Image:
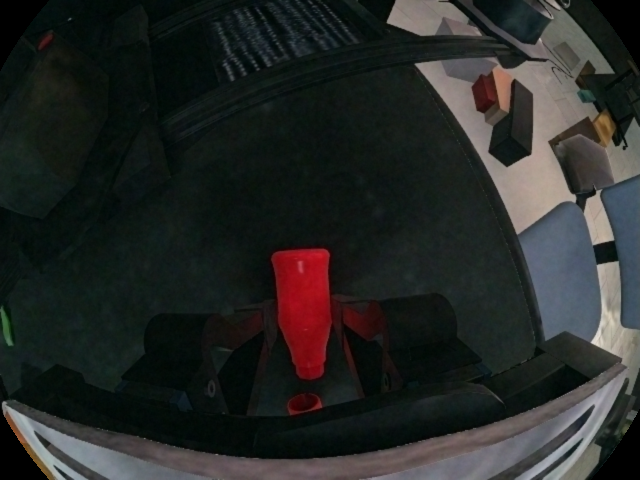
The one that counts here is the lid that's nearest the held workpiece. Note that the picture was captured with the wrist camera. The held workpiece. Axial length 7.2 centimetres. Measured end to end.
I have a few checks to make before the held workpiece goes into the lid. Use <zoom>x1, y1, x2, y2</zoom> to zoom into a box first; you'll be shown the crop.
<zoom>260, 280, 440, 460</zoom>
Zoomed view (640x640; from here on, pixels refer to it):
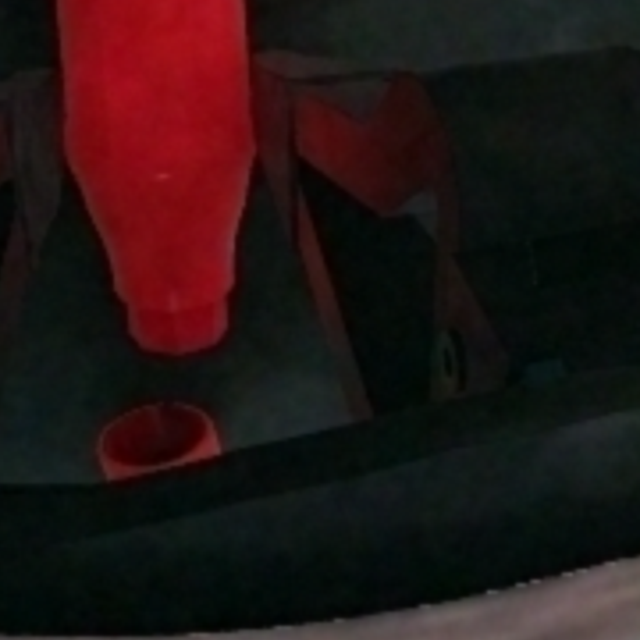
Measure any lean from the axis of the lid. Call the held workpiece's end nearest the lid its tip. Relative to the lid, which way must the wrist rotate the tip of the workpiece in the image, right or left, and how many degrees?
Right, 8 degrees
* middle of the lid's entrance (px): (154, 434)
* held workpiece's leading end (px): (178, 330)
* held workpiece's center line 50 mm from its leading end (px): (153, 38)
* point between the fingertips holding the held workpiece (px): (157, 102)
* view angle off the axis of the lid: 54°
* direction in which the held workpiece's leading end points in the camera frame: [0.07, 1.00, 0.01]
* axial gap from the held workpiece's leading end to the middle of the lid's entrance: 21 mm
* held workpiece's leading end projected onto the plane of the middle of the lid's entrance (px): (205, 424)
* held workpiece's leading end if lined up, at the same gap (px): (125, 340)
